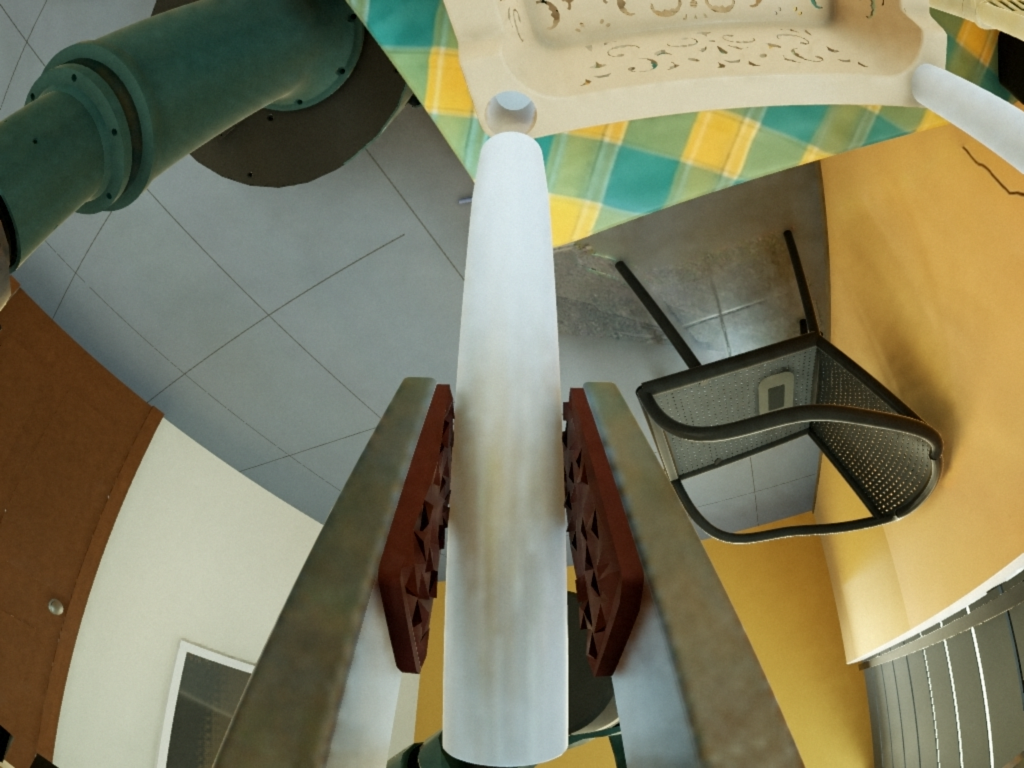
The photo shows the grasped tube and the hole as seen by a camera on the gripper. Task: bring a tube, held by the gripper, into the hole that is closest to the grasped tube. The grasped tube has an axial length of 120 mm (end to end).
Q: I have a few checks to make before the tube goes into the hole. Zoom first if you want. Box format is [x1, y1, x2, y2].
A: [340, 40, 660, 360]
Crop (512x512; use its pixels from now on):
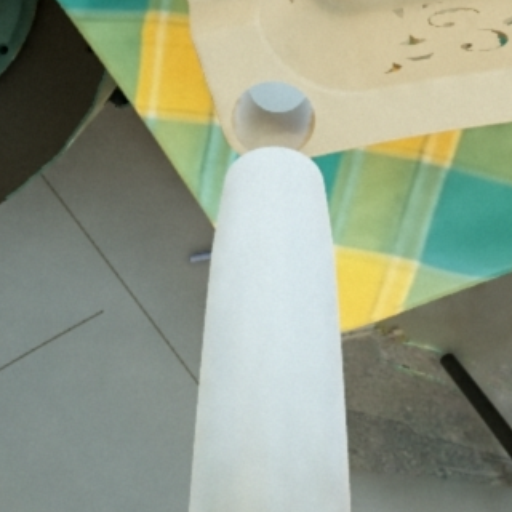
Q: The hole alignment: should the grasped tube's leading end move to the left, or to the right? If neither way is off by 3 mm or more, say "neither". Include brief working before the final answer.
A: Leading end at (273, 184), hole at (273, 120)
Gap along the axis ≈ 35.6 mm
Pushed straight in, it lands at (281, 122)
Its miss has a component of 8.6 px to the right
Scale that way ≈ 5.18 px/mm
Offset = 8.6 / 5.18 = 1.7 mm
=> neither
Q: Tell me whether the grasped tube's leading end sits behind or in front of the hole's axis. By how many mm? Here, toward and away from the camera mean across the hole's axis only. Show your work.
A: Leading end at (273, 184), hole at (273, 120)
Gap along the axis ≈ 35.6 mm
Pushed straight in, it lands at (281, 122)
Its miss has a component of 0.8 px away from the viewer
Scale that way ≈ 4.71 px/mm
Offset = 0.8 / 4.71 = 0.2 mm
=> Behind, 0.2 mm
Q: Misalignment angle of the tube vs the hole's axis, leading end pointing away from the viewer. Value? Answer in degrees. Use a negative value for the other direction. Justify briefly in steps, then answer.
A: If it were straight, the tube would be seen about 21° from end-on
It's seen about 37° from end-on
Its rear end leans 37 - 21 = 16° away from the viewer, so its leading end points toward the viewer
=> -16
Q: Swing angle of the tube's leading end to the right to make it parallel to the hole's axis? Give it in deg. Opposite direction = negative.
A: 4
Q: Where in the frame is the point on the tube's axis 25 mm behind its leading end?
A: (272, 296)
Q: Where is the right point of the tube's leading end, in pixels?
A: (323, 189)
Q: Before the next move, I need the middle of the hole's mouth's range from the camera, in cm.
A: 15.3 cm
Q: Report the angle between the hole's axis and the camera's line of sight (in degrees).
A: 16°
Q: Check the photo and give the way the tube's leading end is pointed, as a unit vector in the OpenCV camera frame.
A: [0.01, -0.90, 0.43]
